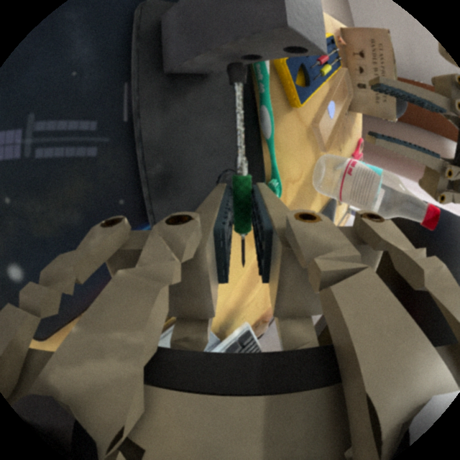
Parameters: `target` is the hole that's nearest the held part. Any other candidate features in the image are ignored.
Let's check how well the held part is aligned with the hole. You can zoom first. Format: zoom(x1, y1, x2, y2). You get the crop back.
zoom(160, 40, 270, 150)
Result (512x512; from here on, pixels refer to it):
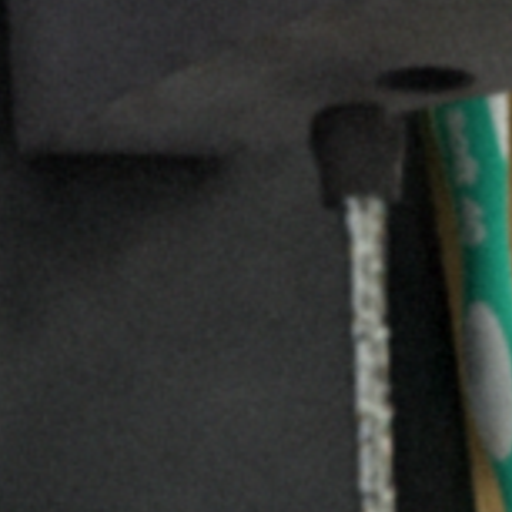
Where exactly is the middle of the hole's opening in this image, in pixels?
(425, 80)
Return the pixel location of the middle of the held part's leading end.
(354, 114)
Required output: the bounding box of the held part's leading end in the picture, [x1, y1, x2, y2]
[307, 98, 401, 129]
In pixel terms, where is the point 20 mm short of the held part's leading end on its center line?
(364, 295)
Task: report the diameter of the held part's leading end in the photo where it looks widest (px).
94
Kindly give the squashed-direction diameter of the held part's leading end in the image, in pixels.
31
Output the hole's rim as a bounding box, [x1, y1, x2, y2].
[374, 66, 476, 92]
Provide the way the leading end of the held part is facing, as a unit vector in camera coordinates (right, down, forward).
[-0.05, -0.89, -0.46]
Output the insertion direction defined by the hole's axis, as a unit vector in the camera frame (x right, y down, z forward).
[-0.05, -0.83, -0.56]
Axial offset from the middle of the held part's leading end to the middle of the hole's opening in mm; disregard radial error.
4.6 mm
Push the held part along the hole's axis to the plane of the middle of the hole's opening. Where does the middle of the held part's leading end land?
(352, 75)
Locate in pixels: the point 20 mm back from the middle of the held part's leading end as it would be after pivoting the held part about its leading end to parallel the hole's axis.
(365, 298)
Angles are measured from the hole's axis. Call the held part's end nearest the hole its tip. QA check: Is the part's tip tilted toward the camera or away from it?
The tip is tilted 7° away from the camera.
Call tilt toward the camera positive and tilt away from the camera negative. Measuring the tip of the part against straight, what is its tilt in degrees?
-7°
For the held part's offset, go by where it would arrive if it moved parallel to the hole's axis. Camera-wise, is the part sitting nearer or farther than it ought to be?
nearer
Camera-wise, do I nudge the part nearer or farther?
farther
